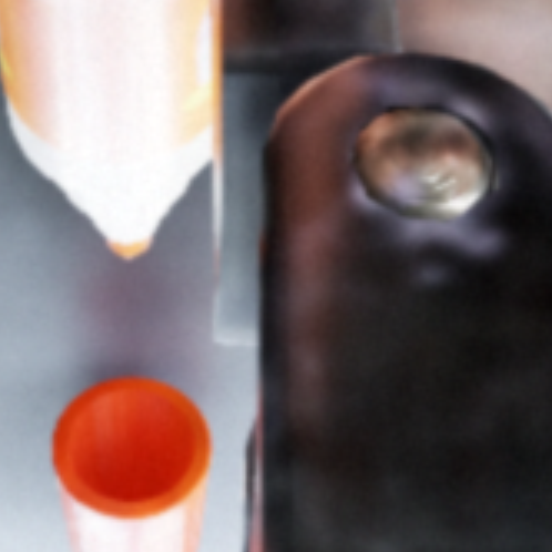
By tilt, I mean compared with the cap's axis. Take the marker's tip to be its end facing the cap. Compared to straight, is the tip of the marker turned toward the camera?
No

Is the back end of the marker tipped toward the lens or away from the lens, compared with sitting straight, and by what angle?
Toward the lens, 10.4°

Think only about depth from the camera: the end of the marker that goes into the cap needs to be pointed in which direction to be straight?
Toward the camera

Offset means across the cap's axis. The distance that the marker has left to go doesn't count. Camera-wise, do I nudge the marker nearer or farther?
nearer

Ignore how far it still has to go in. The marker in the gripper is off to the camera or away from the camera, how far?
Away from the camera, 4.6 mm.

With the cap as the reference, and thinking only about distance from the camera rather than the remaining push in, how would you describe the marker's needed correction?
Closer to the camera
